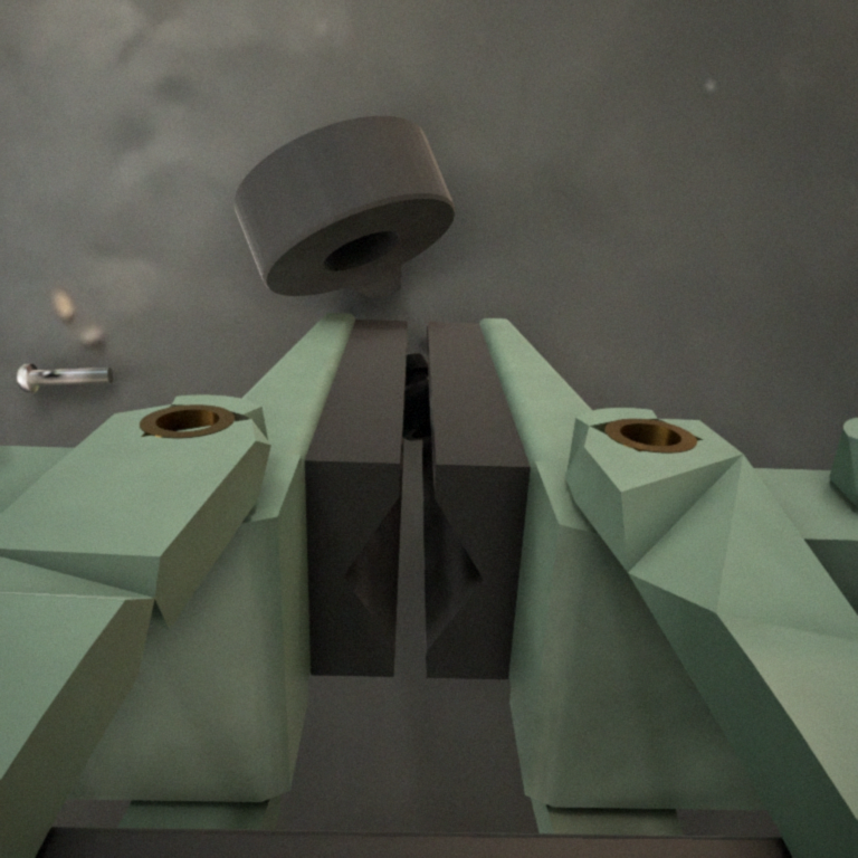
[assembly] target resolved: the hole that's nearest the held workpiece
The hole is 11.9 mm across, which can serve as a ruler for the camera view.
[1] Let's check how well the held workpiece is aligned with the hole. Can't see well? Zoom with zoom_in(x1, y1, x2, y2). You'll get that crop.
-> zoom_in(190, 90, 550, 450)
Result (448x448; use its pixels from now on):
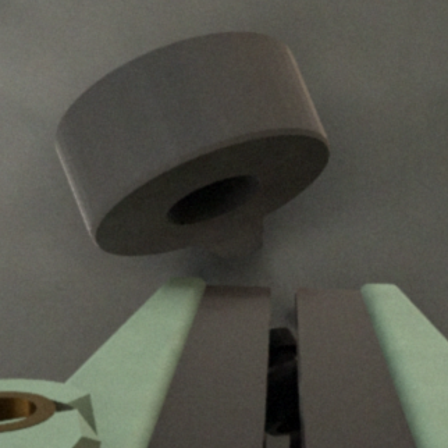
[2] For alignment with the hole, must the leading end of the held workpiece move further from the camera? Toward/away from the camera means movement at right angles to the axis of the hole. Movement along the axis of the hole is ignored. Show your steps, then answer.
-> Leading end at (269, 334), hole at (214, 201)
Gap along the axis ≈ 16.7 mm
Pushed straight in, it lands at (217, 204)
Its miss has a component of 4.3 px further from the camera
Scale that way ≈ 2.76 px/mm
Offset = 4.3 / 2.76 = 1.6 mm
Answer: no
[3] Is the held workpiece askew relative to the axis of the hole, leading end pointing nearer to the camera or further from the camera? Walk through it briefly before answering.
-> If it were straight, the held workpiece would be seen about 81° from end-on
It's seen about 68° from end-on
Its rear end leans 81 - 68 = 13° nearer to the camera, so its leading end points further from the camera
Answer: further
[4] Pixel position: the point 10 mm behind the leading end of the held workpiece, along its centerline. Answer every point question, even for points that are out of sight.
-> (295, 411)
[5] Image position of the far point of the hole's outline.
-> (220, 215)
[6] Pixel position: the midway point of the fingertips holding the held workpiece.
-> (280, 379)
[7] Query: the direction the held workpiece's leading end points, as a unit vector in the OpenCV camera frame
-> [-0.31, -0.91, 0.28]
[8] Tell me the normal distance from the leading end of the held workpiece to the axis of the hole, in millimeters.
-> 1.6
